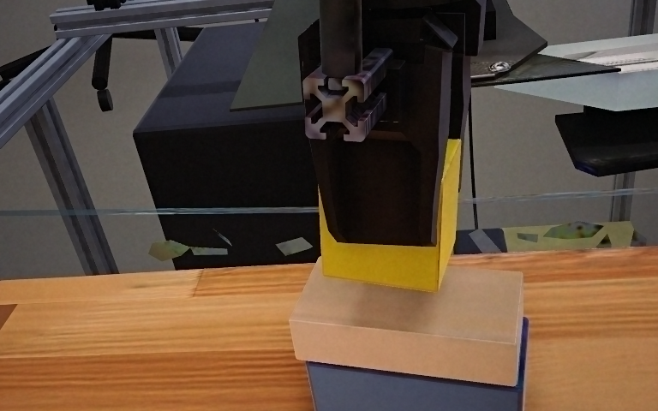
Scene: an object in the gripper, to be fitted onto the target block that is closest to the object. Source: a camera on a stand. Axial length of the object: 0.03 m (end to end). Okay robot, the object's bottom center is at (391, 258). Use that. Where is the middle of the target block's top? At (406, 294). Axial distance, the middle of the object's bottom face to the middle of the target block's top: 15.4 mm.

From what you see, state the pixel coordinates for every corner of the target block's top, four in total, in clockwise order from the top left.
(318, 254), (524, 270), (516, 344), (286, 319)
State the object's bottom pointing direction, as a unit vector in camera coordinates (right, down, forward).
[0.03, 0.90, 0.43]
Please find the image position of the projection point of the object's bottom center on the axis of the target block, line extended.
(402, 250)
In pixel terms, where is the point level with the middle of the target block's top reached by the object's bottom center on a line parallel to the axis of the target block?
(395, 303)
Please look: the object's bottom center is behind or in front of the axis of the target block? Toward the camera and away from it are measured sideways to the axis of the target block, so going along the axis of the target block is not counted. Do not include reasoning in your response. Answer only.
In front
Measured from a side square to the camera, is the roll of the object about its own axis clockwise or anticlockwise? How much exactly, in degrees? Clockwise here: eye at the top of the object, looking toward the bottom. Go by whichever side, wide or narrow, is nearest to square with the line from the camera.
Clockwise, 13 deg
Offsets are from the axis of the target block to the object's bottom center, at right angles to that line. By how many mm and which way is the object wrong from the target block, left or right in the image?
3.2 mm left
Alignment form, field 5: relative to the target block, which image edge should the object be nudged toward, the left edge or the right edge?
Right edge
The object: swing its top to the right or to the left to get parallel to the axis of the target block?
Left
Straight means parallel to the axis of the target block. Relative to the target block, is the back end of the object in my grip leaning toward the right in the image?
Yes
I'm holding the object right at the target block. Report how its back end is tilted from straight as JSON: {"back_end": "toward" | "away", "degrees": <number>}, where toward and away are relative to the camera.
{"back_end": "away", "degrees": 8}
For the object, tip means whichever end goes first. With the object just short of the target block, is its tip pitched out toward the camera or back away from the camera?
Out toward the camera
